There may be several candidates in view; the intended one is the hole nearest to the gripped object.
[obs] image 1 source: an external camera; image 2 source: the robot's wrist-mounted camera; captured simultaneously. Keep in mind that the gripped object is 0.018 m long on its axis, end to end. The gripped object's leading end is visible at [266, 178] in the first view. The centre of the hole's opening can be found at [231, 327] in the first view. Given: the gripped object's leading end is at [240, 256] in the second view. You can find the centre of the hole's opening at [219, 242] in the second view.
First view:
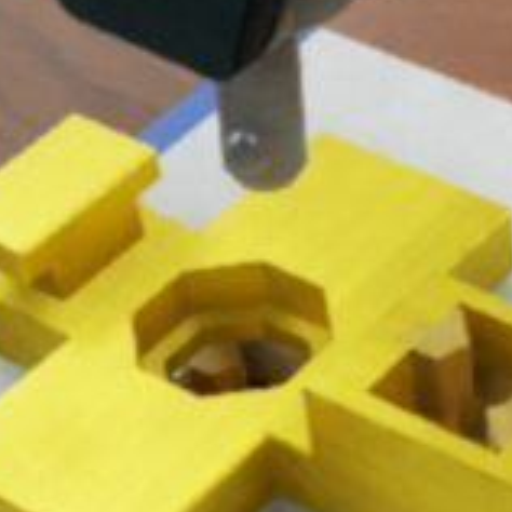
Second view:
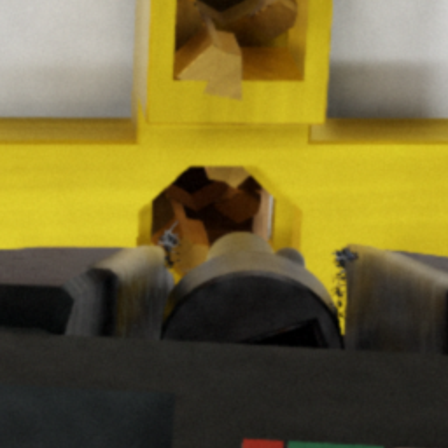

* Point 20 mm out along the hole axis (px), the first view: [192, 104]
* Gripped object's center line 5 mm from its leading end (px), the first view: [261, 114]
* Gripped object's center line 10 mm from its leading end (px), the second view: [245, 310]
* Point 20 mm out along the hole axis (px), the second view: [249, 340]
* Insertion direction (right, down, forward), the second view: [-0.11, -0.24, 0.97]
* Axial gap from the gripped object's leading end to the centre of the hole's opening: 15.7 mm
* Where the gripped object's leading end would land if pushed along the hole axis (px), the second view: [216, 185]
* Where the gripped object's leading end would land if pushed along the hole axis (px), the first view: [292, 350]
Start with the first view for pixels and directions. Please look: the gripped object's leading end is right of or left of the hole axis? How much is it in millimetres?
4.3 mm right
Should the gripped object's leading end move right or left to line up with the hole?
Left
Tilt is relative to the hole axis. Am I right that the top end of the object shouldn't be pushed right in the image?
Yes
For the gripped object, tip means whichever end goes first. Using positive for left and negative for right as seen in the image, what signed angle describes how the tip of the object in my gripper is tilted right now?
3°
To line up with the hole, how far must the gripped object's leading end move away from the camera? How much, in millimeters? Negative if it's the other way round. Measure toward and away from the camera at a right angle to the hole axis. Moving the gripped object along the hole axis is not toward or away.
3.7
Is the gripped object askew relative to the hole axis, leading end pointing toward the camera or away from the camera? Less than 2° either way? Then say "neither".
Toward
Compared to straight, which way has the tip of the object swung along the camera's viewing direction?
Toward the camera
